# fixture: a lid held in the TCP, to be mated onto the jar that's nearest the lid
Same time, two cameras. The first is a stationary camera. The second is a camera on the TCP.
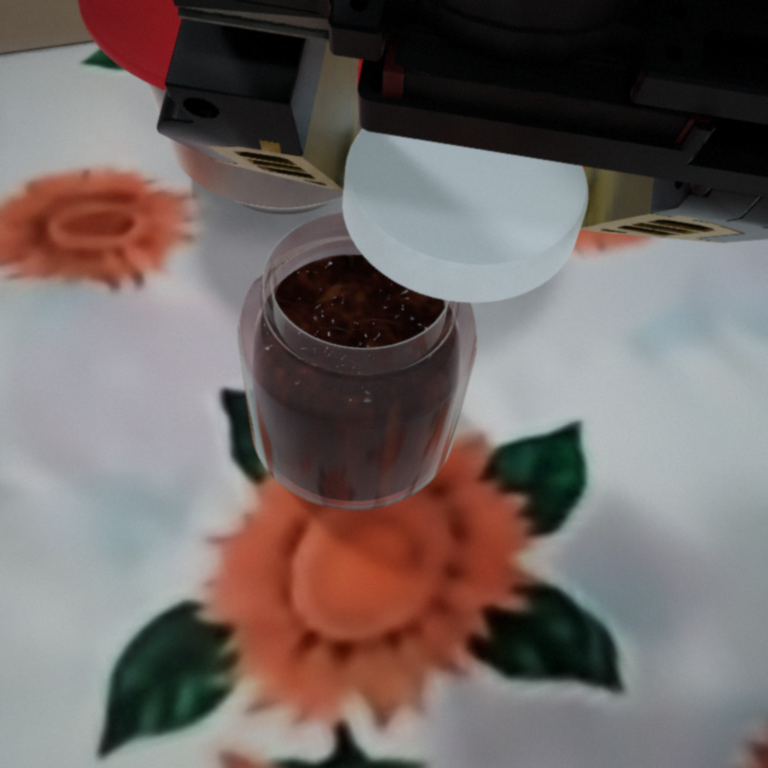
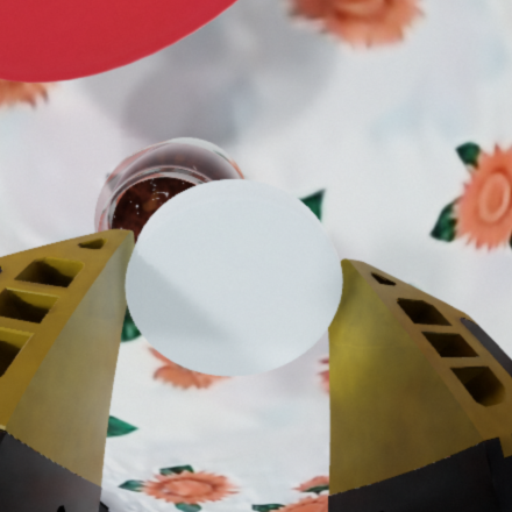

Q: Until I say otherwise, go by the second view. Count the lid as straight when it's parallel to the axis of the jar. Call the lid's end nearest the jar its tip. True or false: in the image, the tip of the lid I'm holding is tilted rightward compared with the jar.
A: False
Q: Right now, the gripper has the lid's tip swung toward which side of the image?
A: Left
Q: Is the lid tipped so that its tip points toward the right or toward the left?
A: Its tip points toward the left.
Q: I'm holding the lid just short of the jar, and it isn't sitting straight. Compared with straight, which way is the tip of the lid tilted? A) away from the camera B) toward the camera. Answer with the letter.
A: B
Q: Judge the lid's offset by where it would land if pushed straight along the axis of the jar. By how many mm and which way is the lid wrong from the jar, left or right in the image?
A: 22 mm right
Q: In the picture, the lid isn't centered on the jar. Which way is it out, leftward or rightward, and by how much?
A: Rightward, 22 mm
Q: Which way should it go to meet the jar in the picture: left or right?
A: Left
